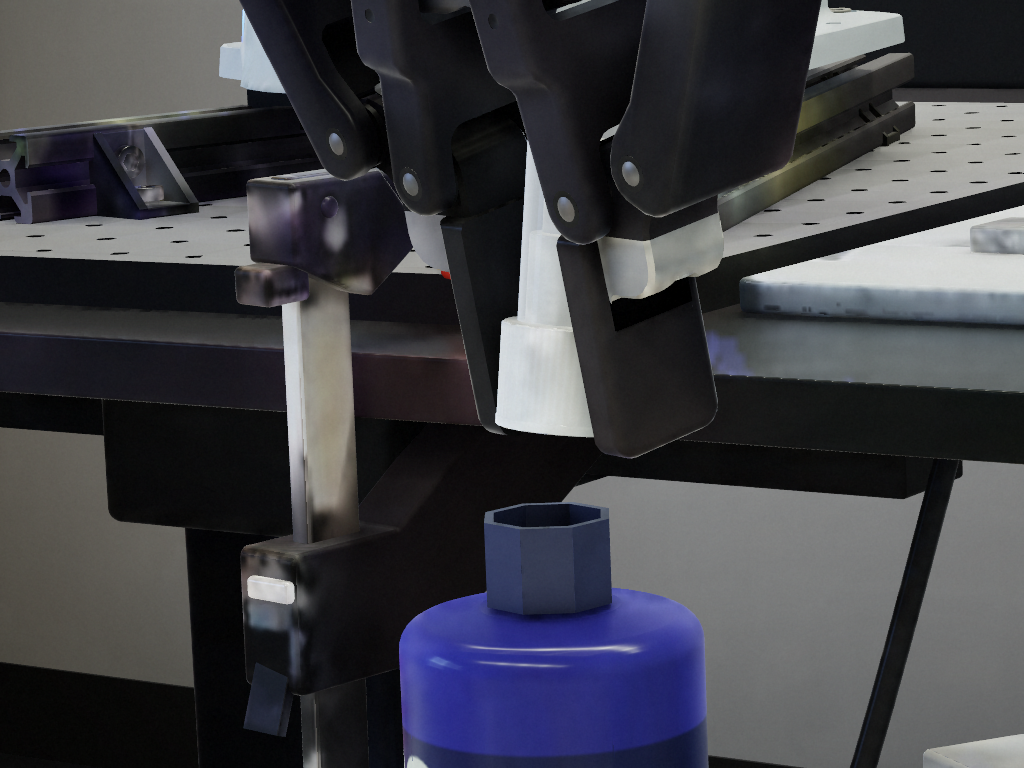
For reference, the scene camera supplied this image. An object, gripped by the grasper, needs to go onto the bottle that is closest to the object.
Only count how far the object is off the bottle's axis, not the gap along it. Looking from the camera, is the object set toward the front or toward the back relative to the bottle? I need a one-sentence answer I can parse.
It is set toward the front.

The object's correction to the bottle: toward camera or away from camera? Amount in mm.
Away from camera, 3.1 mm.

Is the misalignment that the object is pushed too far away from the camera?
No

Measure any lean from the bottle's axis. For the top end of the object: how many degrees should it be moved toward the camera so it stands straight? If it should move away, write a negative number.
+4°

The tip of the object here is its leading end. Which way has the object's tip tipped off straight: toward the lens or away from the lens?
Toward the lens, by 4°.

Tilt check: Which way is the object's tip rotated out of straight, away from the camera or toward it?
The tip is rotated 4° toward the camera.

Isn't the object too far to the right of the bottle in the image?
Yes

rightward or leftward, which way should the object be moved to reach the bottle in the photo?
leftward

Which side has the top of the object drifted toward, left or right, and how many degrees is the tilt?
Right, 5°
